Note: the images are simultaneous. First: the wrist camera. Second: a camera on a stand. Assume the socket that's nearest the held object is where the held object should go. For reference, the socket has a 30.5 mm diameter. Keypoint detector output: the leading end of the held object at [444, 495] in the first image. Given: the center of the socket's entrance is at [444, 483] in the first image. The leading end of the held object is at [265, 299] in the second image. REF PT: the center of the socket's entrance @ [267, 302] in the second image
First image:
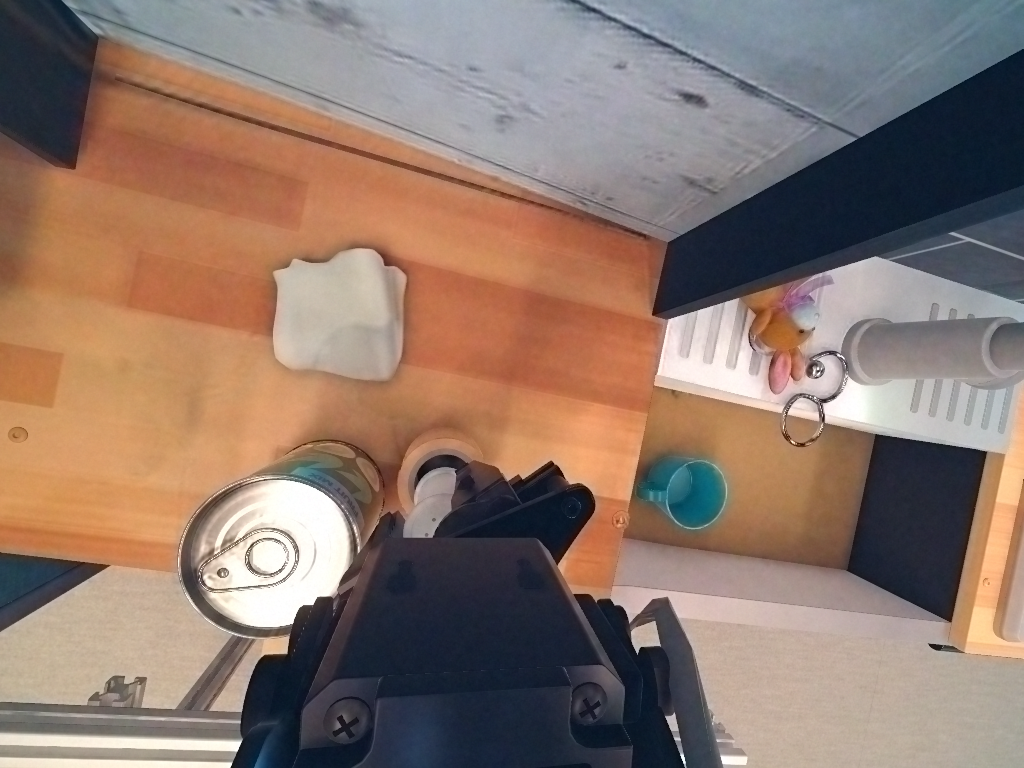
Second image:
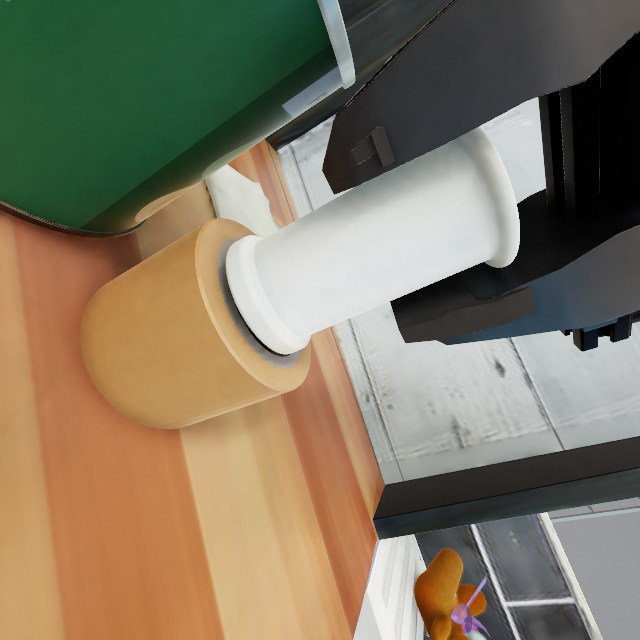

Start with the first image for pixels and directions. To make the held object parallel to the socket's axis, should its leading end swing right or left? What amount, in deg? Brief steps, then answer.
Leading end at [444, 495]
30 mm back along its center line: [443, 515]
If it were straight, that would be at [445, 517]
The difference has a component of 1.4 px left
At about 2.33 px/mm, that's 1.4 / 2.33 = 0.6 mm
Its rear end leans asin(0.6 / 30) = 1° that way, so its leading end points right
Final answer: 1 deg left
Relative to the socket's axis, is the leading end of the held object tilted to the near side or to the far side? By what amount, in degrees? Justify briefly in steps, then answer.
If it were straight, the held object would be seen about 18° from end-on
It's seen about 16° from end-on
Its rear end leans 18 - 16 = 2° to the near side, so its leading end points to the far side
Final answer: 2 deg to the far side
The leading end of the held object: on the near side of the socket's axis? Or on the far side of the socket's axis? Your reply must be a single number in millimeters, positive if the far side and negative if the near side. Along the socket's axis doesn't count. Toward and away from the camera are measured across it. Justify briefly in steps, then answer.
The first image: leading end at [444, 495], socket at [444, 483]
The second image: leading end at [265, 299], socket at [267, 302]
Let g be the gap along the axis, d the offset away from the first image's camera, and s the offset to the right in the first image
s ≈ -0.4 mm
In the first image it looks 6.0 mm out along the axis: 0.28 g + 0.96 d = 6.0
In the second image it looks -0.2 mm out along the axis: 0.9 g - 0.44 d - 0.04 s = -0.2
Solving: g = 2.5 mm, d = 5.5 mm
Final answer: 5.5
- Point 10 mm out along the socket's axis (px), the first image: [444, 489]
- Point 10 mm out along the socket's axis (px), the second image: [299, 287]
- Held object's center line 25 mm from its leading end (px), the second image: [358, 253]
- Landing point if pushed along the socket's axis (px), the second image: [257, 302]
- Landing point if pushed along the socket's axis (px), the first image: [444, 494]
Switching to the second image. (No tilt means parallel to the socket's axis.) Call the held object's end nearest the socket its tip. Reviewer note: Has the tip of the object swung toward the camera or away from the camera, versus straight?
The tip has swung 2° toward the camera.
